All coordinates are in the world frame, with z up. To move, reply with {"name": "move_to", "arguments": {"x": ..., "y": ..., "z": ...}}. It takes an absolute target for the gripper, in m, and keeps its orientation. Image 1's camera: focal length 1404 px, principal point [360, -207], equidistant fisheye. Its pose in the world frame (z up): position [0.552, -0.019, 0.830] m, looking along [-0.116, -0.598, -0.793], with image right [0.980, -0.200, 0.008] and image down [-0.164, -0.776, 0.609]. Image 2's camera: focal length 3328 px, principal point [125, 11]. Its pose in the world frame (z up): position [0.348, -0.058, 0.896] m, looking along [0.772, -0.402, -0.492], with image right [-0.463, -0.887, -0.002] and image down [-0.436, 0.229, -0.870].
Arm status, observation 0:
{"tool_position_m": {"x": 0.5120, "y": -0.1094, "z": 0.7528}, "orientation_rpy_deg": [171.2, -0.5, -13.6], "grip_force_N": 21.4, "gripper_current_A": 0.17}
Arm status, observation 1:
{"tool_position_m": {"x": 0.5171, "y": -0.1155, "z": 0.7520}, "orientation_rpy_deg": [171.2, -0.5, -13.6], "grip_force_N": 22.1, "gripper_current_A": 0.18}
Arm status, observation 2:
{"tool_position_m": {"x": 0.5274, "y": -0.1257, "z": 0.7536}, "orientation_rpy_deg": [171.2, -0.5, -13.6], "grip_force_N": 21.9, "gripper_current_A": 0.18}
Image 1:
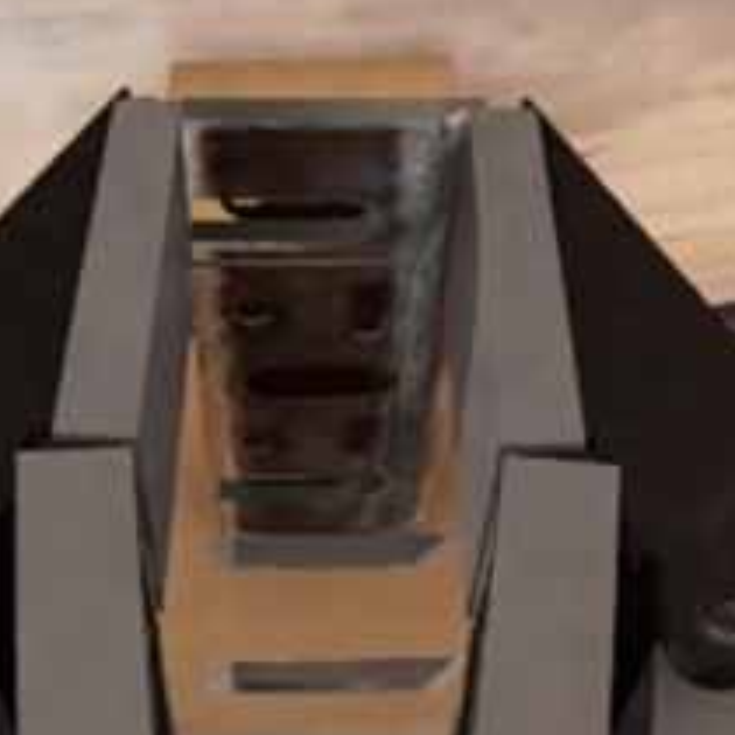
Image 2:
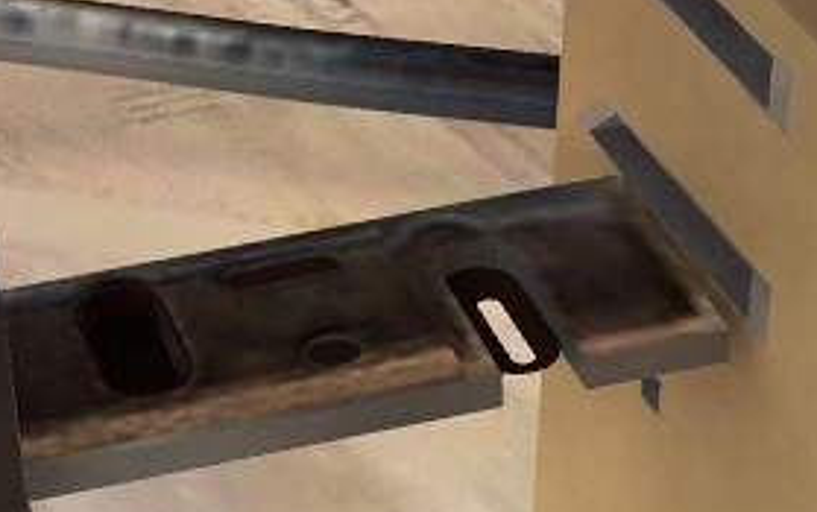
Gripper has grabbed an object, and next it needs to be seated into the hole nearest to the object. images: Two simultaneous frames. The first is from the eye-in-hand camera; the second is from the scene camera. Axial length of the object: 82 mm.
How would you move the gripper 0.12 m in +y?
{"name": "move_to", "arguments": {"x": 0.5274, "y": -0.0057, "z": 0.7536}}
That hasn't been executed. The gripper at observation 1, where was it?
{"x": 0.5171, "y": -0.1155, "z": 0.7520}
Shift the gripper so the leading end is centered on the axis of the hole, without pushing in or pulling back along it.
{"name": "move_to", "arguments": {"x": 0.5295, "y": -0.1261, "z": 0.7566}}
